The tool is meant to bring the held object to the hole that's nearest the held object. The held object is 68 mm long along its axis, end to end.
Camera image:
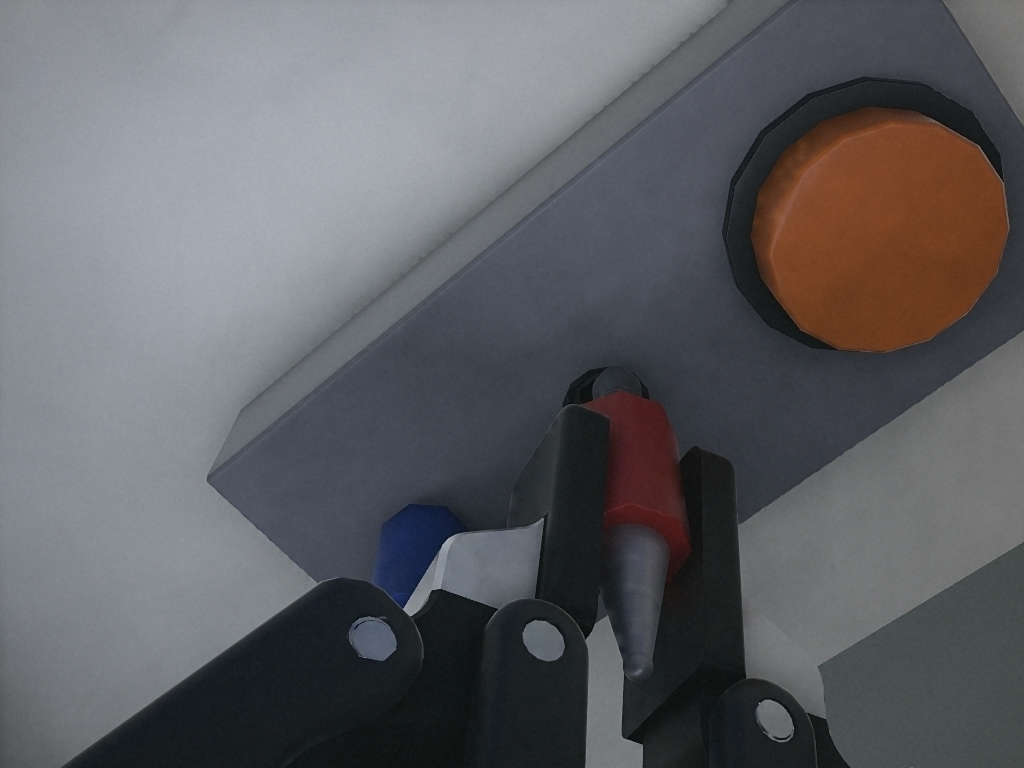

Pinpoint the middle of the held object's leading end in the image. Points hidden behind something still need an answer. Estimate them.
(615, 377)

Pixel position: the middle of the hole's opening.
(606, 407)

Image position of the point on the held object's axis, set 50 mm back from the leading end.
(631, 575)

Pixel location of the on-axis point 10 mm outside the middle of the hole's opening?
(612, 432)

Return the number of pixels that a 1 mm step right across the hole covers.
5.8

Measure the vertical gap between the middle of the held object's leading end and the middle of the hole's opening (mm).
3.1 mm

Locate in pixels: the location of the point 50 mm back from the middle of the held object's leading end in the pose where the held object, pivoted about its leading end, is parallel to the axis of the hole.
(654, 533)

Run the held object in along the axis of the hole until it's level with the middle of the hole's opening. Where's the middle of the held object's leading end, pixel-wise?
(613, 370)

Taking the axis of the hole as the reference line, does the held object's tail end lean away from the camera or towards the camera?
away

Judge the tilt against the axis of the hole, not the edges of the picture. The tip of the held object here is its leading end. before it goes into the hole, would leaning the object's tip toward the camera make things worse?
yes

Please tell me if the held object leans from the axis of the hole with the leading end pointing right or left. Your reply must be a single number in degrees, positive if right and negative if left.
5

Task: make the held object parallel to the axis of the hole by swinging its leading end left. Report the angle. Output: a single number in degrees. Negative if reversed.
5

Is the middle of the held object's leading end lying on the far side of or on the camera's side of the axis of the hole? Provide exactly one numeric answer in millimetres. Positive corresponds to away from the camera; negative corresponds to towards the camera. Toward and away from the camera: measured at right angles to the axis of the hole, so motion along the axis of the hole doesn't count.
-6.5

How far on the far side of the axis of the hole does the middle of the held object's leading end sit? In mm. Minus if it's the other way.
-6.5

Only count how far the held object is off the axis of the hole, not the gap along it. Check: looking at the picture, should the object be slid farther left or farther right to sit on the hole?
Farther left

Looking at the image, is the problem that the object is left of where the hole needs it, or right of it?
It's right of it.
